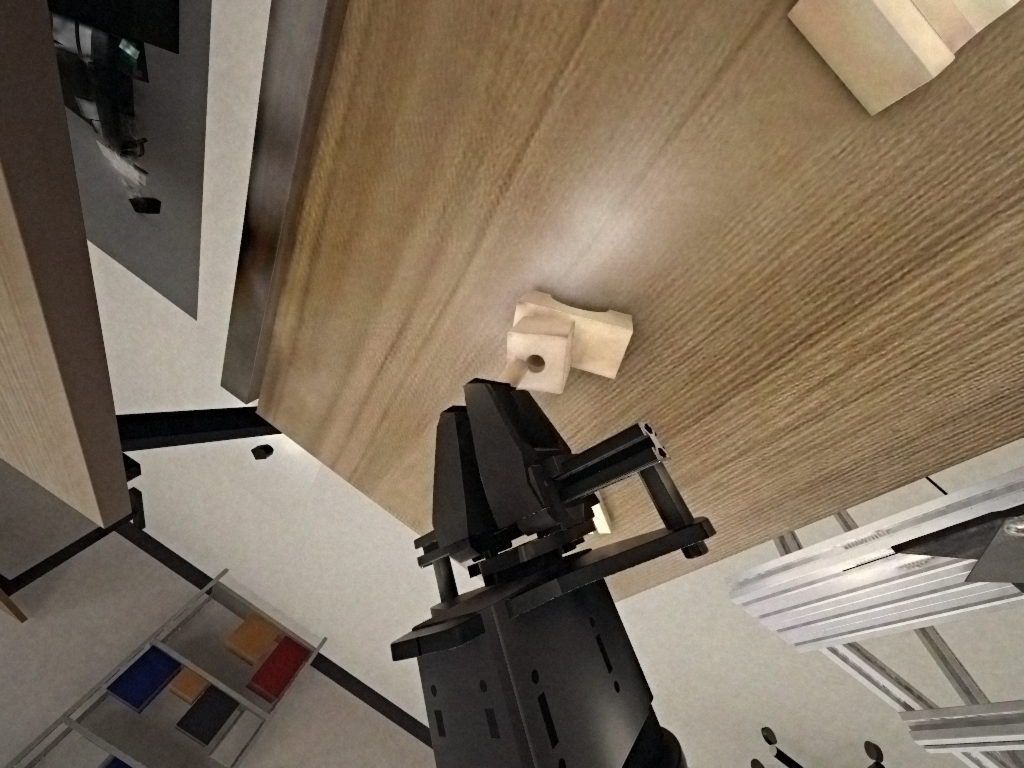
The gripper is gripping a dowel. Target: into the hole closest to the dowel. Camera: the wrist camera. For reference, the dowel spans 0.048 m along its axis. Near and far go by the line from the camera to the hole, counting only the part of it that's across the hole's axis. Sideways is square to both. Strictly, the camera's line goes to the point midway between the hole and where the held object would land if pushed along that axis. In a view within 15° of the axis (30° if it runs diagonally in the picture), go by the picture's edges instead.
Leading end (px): [519, 367]
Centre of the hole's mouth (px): [535, 364]
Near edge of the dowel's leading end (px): [523, 359]
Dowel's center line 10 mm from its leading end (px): [513, 375]
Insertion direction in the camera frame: [0.29, -0.45, 0.85]
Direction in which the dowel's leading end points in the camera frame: [0.29, -0.43, 0.85]
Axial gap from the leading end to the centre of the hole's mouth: 2.2 mm
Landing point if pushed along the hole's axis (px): [520, 365]
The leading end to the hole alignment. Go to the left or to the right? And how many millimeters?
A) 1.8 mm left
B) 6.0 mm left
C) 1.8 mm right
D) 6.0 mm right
D
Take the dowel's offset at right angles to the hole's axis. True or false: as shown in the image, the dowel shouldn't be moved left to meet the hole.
True
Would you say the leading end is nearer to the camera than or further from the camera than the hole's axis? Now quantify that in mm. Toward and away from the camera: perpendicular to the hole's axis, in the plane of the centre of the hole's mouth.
4.9 mm further
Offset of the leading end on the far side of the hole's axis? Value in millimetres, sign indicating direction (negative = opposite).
4.9
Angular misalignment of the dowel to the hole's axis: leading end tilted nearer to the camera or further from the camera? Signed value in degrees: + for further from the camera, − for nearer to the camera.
1
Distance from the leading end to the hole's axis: 7.7 mm
